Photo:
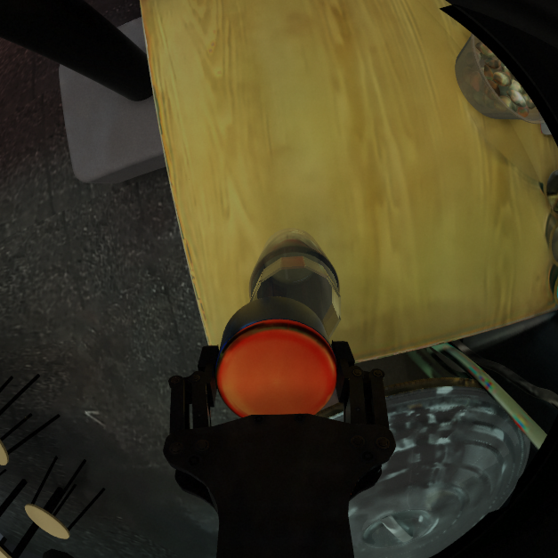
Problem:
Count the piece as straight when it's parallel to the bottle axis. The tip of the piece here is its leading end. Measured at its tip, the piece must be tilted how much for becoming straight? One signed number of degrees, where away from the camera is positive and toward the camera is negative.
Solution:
-2°
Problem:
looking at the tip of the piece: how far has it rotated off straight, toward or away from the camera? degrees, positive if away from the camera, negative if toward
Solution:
+2°
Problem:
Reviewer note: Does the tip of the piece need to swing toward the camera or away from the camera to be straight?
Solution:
The tip needs to swing 2° toward the camera.
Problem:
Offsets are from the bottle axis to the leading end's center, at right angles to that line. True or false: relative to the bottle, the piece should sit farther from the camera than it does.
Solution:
False
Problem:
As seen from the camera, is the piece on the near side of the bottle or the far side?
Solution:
far
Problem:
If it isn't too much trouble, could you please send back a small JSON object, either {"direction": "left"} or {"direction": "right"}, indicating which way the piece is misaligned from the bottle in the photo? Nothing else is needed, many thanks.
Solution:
{"direction": "left"}
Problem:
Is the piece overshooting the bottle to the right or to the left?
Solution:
left
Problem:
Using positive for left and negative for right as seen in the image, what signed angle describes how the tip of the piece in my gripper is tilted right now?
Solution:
4°
